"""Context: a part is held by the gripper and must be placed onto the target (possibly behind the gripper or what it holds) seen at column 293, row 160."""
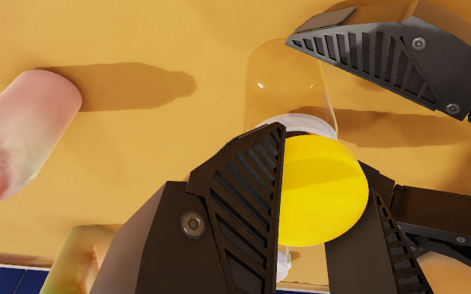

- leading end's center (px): [302, 182]
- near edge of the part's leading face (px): [296, 133]
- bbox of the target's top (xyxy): [244, 126, 340, 188]
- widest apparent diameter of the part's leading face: 116 px
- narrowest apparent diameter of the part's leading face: 89 px
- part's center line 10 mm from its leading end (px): [307, 201]
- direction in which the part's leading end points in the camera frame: [-0.11, -0.45, 0.89]
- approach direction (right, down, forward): [-0.06, -0.65, 0.76]
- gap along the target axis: 9.1 mm
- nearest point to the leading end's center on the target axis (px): [295, 179]
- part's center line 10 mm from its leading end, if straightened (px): [305, 205]
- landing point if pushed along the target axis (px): [300, 163]
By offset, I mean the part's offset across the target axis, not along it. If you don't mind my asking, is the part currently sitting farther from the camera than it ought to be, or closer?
farther
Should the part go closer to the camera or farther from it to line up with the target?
Closer
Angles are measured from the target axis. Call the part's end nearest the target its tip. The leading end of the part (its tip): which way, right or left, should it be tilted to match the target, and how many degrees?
Right, 4°
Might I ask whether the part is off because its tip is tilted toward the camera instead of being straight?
No
